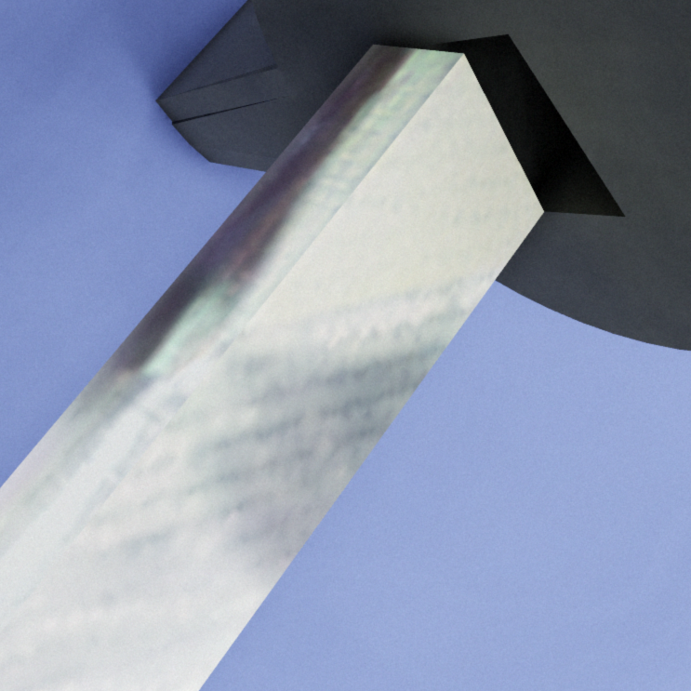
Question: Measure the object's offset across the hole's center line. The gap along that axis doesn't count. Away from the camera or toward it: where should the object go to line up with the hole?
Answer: Toward it
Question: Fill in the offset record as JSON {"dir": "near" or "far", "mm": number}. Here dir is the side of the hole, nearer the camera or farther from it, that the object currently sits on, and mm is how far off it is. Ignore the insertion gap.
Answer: {"dir": "far", "mm": 6}
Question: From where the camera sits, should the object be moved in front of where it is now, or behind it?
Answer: in front
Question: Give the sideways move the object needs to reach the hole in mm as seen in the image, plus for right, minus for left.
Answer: +5 mm
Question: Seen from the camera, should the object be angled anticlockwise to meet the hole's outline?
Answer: Yes
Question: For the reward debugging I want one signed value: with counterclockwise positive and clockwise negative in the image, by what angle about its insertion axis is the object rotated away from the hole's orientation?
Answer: -10.8°
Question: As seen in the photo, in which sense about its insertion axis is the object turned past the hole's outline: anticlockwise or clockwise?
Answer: clockwise
